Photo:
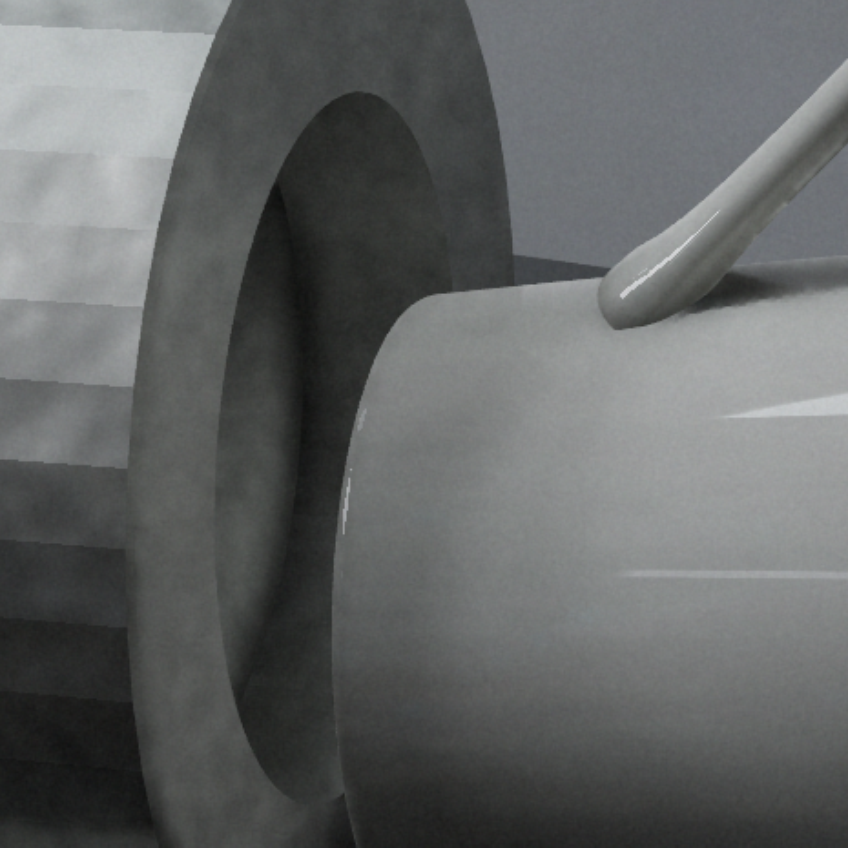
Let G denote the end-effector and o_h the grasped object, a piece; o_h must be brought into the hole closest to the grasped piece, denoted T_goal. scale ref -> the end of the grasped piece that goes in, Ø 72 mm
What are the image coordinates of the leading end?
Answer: (430, 620)

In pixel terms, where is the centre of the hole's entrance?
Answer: (342, 448)

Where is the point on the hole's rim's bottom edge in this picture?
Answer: (315, 805)

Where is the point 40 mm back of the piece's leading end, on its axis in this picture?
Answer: (801, 625)

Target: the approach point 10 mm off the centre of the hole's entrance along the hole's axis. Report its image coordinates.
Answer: (430, 454)

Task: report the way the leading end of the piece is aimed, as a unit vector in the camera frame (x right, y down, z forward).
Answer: [-0.94, 0.01, 0.34]

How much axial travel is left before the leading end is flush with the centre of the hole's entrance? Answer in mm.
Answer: 13.4 mm

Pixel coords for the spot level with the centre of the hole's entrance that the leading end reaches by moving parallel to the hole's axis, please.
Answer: (310, 610)

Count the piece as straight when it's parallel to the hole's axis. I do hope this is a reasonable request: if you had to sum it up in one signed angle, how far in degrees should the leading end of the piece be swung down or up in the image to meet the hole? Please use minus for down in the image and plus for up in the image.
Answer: +3.9°

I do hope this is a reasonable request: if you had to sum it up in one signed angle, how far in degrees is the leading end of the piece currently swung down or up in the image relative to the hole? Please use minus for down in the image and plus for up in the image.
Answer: -3.9°

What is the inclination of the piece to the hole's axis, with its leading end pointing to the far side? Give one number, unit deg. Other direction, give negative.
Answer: -1.1

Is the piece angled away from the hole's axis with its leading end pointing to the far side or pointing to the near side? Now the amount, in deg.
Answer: Near side, 1.1 deg

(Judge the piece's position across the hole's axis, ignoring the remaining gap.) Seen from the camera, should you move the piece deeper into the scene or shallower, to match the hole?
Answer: Deeper

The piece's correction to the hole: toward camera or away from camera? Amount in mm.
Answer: Away from camera, 6.1 mm.
